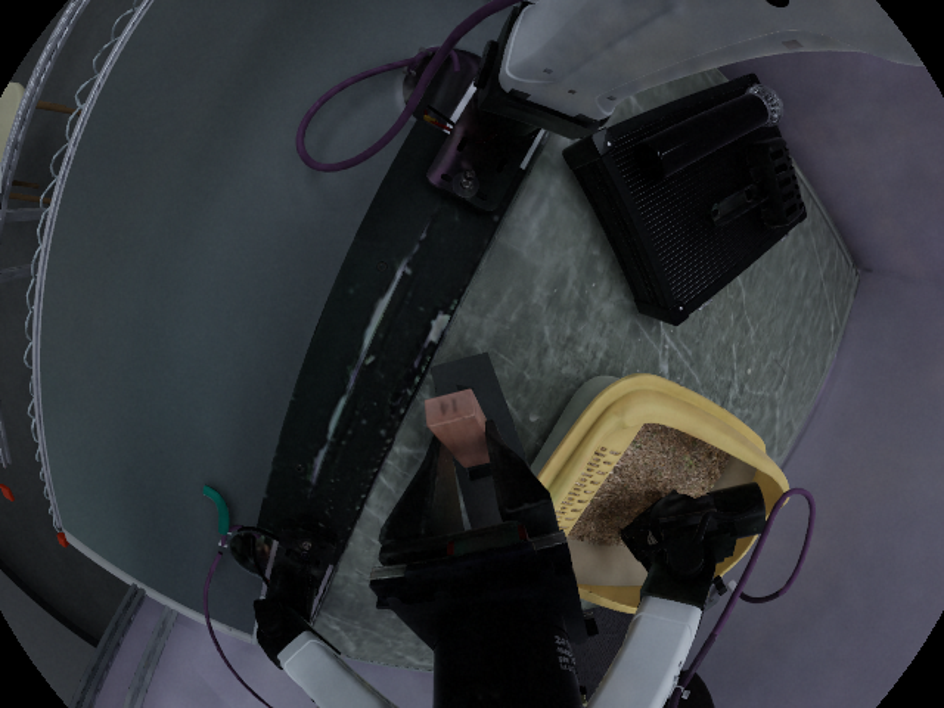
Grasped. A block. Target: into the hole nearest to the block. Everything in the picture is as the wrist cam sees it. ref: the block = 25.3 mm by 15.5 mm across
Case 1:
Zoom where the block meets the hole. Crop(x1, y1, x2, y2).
crop(410, 380, 590, 560)
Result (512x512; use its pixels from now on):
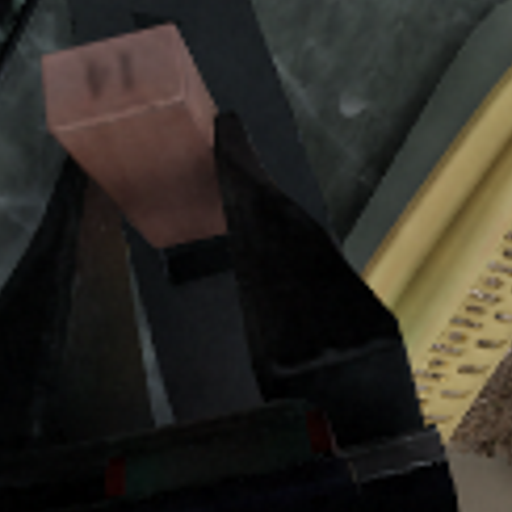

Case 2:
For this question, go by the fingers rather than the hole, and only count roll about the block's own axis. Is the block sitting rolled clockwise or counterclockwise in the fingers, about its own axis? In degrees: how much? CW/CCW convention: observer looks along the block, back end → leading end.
Clockwise, 2 degrees

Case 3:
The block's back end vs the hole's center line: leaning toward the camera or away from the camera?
Toward

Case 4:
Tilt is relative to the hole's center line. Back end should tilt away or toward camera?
away

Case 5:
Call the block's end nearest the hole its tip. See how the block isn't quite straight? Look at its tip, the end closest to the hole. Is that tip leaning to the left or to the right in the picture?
Right

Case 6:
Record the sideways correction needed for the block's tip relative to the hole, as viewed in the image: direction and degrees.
Left, 8°

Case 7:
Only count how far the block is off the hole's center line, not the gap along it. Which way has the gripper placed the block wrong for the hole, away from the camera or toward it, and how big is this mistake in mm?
Away from the camera, 3.2 mm.

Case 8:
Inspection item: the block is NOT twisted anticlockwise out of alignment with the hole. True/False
True

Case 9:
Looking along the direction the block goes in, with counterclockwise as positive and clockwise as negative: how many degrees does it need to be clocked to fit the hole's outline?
6°
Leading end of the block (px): (200, 208)
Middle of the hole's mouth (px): (215, 239)
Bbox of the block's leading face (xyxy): [144, 166, 259, 250]
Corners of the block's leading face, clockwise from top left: (144, 190), (246, 166), (259, 226), (153, 250)
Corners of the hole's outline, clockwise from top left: (152, 222), (259, 192), (280, 255), (169, 287)
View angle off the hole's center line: 22 degrees
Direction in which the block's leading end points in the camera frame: [0.22, 0.54, 0.81]
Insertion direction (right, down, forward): [0.11, 0.63, 0.77]
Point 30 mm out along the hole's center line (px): (205, 189)
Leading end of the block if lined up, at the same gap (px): (211, 218)
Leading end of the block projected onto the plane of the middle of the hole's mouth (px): (205, 229)
